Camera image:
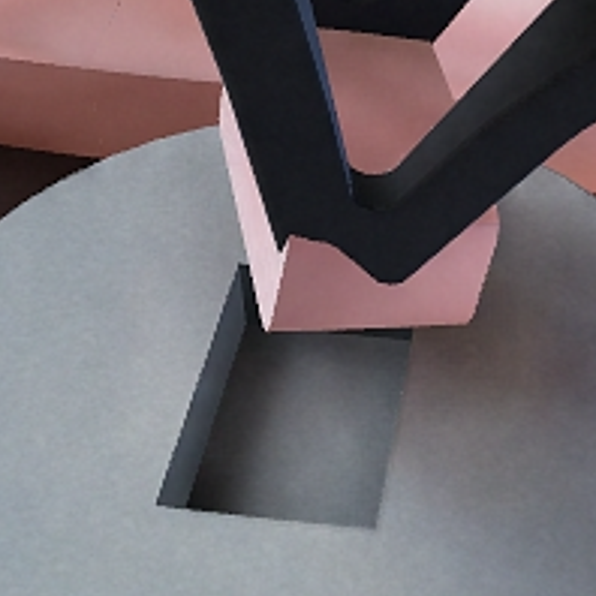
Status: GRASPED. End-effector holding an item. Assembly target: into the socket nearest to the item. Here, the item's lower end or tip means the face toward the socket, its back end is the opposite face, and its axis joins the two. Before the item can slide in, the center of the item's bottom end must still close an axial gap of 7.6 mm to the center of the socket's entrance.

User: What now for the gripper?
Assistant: Tilt the item's back end 13° left, pivoting on its lower end. Roll it 23° clockwise, as seen from its back end. Shift the item 6.0 mm left and 20.2 mm toward the camera. Then push it straight in.

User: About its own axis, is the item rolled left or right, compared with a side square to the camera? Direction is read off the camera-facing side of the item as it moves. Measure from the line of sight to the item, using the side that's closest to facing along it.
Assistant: right

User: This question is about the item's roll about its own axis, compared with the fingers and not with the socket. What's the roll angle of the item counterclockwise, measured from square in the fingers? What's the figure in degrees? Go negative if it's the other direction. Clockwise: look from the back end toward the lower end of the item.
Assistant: 9
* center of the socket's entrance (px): (299, 388)
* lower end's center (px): (334, 223)
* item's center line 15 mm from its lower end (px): (356, 134)
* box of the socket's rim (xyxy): [154, 262, 428, 530]
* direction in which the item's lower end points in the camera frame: [-0.24, 0.70, 0.68]
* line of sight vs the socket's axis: 42°
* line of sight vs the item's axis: 47°
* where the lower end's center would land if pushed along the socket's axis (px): (337, 266)
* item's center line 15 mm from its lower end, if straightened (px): (328, 133)
